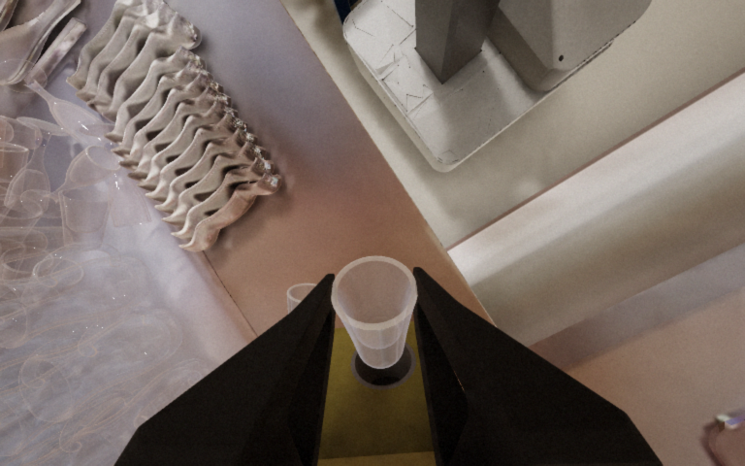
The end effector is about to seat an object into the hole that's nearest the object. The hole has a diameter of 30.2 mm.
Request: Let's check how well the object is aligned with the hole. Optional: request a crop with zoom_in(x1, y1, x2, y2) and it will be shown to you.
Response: zoom_in(300, 220, 490, 410)
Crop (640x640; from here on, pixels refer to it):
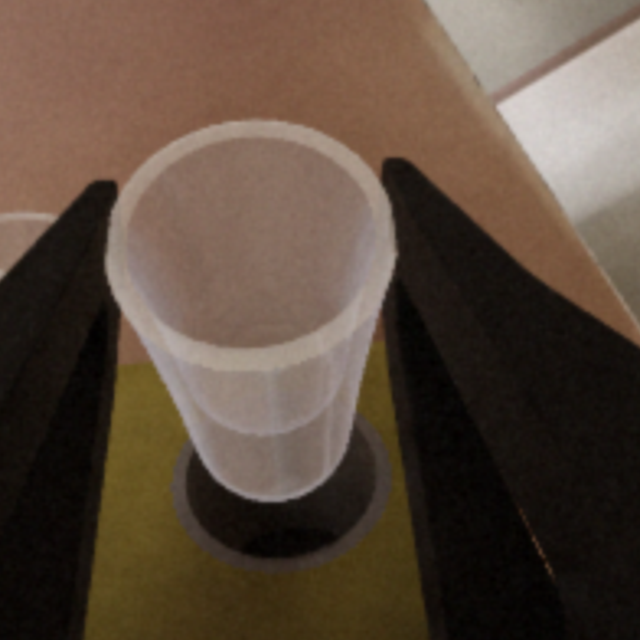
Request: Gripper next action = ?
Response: Swing the object's rear end 21 degrees away from the viewer, pivoting on its leading end. Move the object 1 mm toward the viewer. Then push it straight in.
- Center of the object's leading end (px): (271, 420)
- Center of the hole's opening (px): (280, 471)
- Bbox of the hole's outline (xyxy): [185, 399, 376, 557]
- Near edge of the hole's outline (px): (291, 557)
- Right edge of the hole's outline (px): (375, 458)
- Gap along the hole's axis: 10 mm
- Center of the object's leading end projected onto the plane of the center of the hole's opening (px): (277, 468)
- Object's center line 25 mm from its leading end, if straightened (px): (254, 286)
